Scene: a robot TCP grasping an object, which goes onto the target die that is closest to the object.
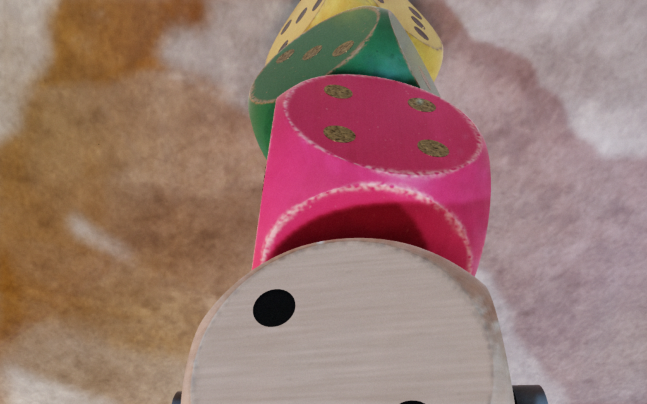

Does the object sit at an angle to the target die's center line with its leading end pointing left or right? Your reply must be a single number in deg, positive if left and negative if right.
0

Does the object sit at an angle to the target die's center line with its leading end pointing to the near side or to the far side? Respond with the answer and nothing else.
near side

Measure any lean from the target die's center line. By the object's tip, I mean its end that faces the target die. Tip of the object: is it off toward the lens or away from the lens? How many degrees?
Toward the lens, 13°

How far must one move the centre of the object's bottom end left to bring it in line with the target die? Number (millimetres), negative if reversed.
-2.4

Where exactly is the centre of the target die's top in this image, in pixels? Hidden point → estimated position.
(365, 272)

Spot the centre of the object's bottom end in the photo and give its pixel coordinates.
(355, 306)

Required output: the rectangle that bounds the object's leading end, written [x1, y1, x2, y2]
[236, 232, 475, 361]

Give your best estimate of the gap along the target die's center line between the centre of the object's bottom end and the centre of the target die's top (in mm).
10.4

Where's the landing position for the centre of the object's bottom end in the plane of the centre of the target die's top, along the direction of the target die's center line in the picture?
(353, 271)
